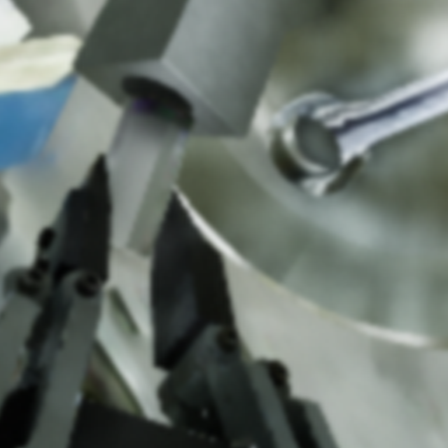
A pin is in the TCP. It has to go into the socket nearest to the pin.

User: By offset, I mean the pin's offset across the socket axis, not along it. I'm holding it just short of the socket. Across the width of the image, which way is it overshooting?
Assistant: To the right.
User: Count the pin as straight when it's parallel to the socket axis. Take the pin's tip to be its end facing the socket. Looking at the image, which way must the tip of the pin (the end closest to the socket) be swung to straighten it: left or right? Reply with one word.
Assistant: right
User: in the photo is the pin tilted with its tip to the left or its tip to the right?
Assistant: left
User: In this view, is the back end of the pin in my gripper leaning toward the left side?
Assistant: No
